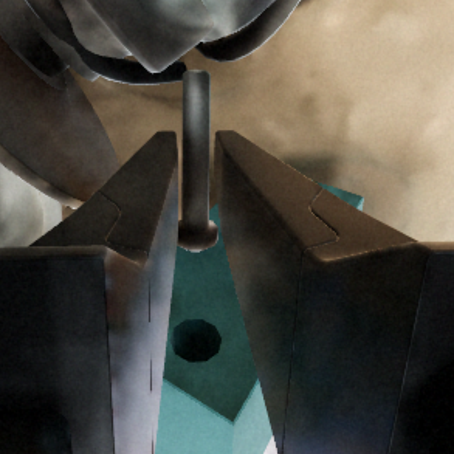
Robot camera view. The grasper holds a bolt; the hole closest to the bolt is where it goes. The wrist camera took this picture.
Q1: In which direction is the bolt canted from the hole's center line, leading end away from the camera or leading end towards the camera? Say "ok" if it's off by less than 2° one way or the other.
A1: Towards
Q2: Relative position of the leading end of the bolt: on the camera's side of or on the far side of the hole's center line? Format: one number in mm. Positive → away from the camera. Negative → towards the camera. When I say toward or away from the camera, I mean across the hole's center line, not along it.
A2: -4
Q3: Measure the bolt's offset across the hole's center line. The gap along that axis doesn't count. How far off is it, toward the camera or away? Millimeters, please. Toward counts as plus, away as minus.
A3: +4 mm
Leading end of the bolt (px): [195, 244]
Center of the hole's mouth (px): [195, 339]
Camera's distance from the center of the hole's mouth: 14.5 cm
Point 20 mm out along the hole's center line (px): [196, 275]
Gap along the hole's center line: 32 mm
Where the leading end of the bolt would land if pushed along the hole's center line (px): [194, 352]
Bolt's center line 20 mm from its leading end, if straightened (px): [195, 166]
